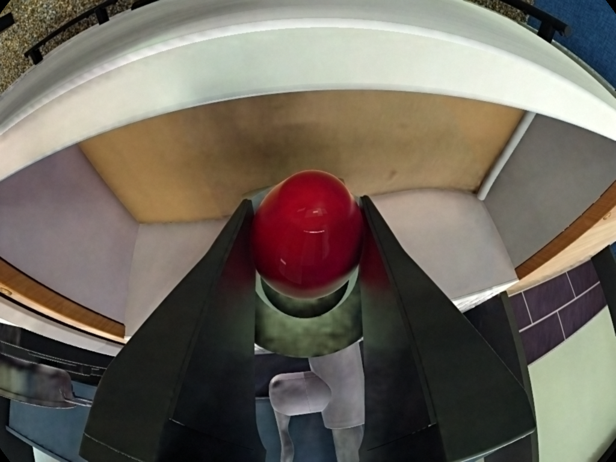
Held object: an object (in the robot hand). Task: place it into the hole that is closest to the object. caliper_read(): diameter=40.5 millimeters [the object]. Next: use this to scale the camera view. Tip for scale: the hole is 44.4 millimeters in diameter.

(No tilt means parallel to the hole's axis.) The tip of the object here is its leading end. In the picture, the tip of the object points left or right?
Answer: left
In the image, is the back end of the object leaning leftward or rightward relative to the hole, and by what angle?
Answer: Rightward, 5°
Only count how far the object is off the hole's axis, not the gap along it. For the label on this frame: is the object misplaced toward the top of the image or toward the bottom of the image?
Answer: Top
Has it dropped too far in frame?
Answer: No
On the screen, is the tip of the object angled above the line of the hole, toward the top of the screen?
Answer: No
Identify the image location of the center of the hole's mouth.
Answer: (303, 262)
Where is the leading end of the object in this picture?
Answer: (305, 248)
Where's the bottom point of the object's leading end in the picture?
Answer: (305, 300)
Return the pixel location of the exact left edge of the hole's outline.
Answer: (248, 261)
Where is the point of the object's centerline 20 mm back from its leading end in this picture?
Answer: (309, 227)
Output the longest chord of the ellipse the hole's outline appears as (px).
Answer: 110
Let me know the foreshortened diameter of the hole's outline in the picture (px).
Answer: 106
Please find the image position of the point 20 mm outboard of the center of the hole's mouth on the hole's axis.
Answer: (302, 249)
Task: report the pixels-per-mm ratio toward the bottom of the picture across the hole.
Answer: 2.4
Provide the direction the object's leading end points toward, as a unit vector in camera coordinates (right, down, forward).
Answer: [-0.08, 0.40, 0.91]
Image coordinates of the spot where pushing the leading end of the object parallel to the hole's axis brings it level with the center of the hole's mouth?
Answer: (305, 252)
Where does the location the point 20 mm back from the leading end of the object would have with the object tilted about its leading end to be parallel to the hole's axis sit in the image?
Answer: (303, 231)
